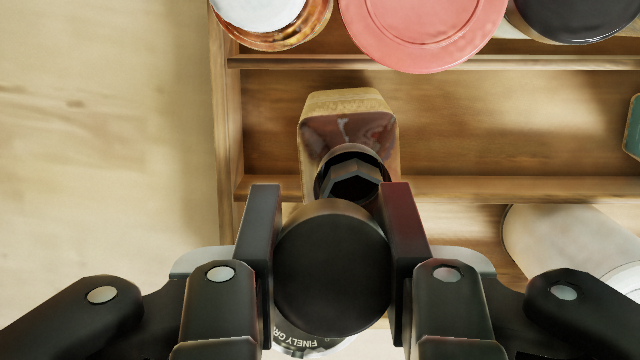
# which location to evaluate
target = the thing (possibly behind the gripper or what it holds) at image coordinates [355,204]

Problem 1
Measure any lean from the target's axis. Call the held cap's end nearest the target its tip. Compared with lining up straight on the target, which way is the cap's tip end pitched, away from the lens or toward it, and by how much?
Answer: Away from the lens, 6°
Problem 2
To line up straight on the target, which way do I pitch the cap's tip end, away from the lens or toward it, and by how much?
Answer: Toward the lens, 6°
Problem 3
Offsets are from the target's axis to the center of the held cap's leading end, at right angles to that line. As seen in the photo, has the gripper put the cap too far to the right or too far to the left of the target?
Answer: It has put it too far to the left.
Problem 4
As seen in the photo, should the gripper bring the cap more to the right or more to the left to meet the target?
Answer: It should bring it more to the right.
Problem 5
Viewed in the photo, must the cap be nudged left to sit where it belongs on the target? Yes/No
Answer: No
